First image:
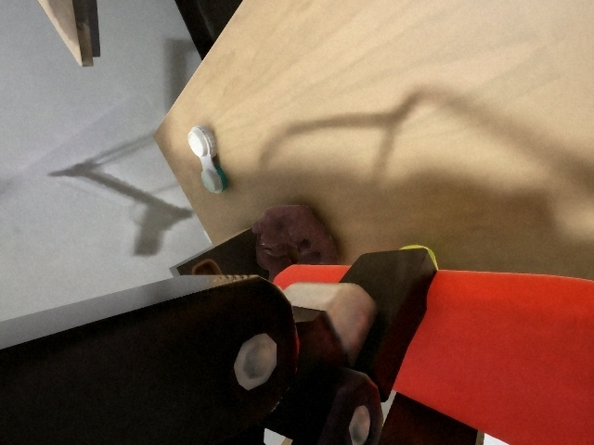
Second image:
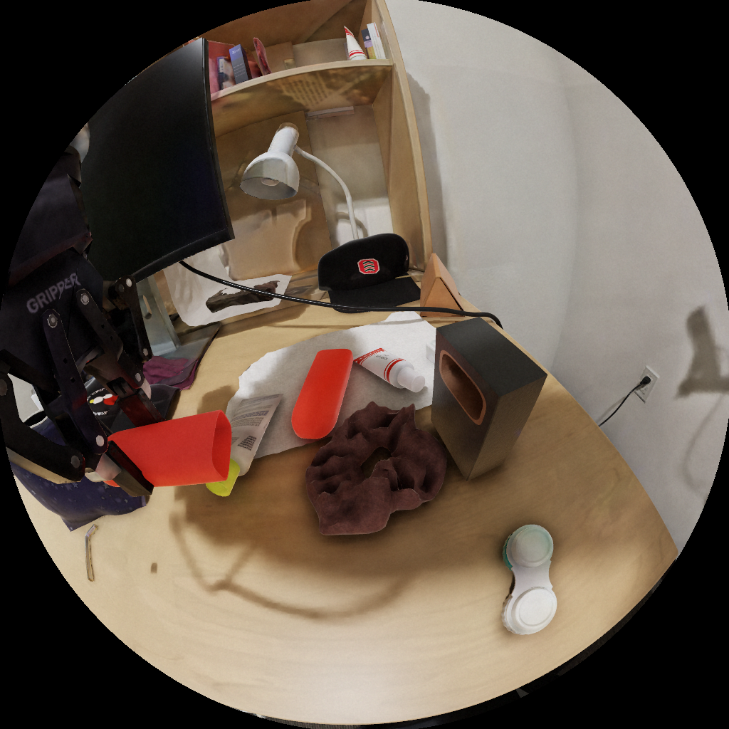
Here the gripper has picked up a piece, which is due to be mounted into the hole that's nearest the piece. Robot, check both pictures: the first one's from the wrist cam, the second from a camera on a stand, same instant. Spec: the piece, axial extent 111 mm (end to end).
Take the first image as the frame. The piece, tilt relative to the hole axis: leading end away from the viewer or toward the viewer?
Away

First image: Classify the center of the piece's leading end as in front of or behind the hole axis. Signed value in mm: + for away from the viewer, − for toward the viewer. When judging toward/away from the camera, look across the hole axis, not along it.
-1

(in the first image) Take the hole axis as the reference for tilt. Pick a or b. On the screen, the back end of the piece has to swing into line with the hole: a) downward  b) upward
b

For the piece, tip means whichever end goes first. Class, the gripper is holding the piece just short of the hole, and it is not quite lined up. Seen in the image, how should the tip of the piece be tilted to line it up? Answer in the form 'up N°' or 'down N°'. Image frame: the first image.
down 3°

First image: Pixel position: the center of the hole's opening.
(212, 284)

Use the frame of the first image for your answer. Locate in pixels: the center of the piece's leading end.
(300, 305)

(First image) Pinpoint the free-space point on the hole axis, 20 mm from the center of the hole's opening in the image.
(220, 285)

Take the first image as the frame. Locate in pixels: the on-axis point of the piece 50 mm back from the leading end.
(389, 328)

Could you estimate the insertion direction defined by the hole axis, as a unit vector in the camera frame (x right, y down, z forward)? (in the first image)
[-0.62, 0.17, 0.76]

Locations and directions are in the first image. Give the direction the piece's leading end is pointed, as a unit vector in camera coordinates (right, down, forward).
[-0.57, 0.14, 0.81]

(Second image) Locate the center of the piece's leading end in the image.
(222, 443)

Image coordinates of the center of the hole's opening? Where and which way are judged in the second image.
(459, 385)

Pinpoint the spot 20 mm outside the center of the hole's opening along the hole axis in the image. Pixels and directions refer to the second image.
(428, 396)

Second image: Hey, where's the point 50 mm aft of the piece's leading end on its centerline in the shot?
(155, 453)

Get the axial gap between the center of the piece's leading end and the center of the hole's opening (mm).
133 mm

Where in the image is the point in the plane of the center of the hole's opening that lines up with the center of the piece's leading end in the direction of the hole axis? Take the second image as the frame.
(457, 375)

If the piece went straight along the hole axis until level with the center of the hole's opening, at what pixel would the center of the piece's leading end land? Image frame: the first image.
(210, 290)

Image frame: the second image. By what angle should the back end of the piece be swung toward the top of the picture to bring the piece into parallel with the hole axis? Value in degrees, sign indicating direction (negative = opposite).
-3
